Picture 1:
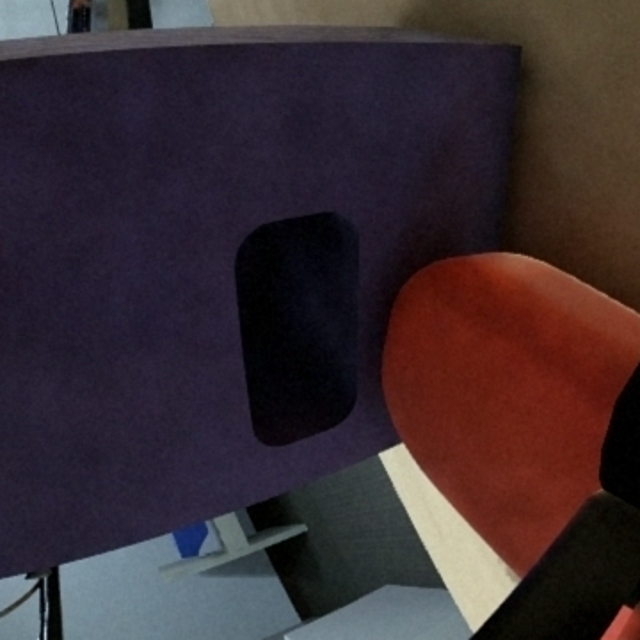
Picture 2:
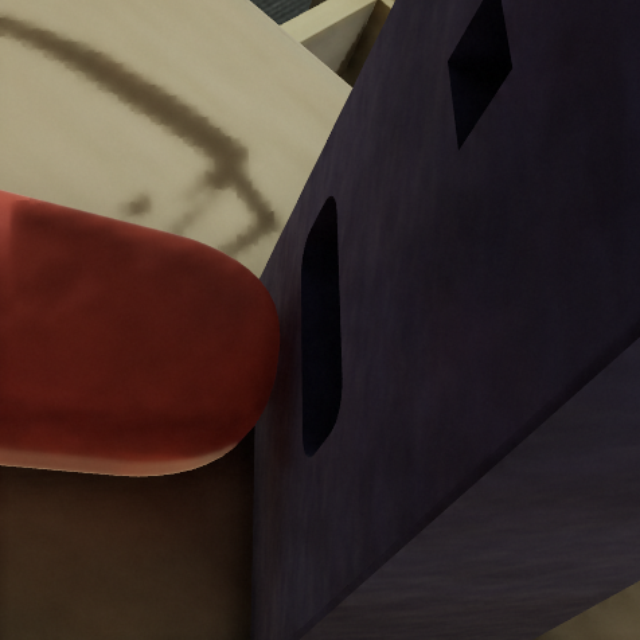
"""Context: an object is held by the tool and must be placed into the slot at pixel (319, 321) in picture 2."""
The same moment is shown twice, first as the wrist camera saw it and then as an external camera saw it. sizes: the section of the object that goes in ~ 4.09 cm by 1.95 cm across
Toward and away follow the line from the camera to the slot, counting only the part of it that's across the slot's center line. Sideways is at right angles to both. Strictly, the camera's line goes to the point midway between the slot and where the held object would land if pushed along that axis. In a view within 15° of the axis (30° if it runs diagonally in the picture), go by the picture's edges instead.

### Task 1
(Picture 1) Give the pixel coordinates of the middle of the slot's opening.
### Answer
[302, 340]

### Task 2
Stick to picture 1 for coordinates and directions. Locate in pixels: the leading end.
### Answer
[422, 321]

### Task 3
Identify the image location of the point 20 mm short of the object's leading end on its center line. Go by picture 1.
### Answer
[498, 388]

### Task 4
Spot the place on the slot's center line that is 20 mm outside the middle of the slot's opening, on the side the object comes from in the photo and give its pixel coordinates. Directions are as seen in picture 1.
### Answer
[372, 413]

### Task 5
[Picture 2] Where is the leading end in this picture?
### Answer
[267, 371]

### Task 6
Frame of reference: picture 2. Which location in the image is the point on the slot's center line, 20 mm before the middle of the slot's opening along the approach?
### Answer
[190, 306]

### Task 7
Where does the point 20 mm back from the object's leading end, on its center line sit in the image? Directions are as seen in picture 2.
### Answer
[149, 350]

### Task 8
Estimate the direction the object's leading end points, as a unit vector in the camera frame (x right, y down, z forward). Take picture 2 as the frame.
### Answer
[0.88, 0.23, 0.42]

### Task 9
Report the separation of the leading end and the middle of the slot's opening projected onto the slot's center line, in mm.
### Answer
2.7 mm

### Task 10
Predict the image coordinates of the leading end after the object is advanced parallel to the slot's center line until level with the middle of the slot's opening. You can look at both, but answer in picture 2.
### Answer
[283, 372]

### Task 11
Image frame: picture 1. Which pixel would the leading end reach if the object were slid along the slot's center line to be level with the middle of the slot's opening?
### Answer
[413, 314]

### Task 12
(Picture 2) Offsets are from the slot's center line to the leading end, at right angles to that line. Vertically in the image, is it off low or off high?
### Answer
Low

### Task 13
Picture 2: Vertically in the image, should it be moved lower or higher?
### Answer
Higher

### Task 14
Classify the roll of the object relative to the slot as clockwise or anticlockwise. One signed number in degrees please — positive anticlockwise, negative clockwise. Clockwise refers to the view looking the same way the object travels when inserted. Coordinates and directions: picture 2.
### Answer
-7

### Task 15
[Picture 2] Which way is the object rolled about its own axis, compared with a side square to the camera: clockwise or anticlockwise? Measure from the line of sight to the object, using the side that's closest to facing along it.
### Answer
anticlockwise

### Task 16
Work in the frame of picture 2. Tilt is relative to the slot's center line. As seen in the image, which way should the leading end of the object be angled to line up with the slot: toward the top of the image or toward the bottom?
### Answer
top

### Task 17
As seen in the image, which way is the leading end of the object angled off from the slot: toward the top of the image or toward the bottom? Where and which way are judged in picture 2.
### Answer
bottom

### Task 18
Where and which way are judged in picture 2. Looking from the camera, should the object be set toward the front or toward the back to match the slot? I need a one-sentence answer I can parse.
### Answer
It should be set toward the front.

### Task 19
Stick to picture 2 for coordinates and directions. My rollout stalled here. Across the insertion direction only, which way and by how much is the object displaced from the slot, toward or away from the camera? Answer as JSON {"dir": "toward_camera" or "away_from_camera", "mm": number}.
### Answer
{"dir": "away_from_camera", "mm": 19.7}
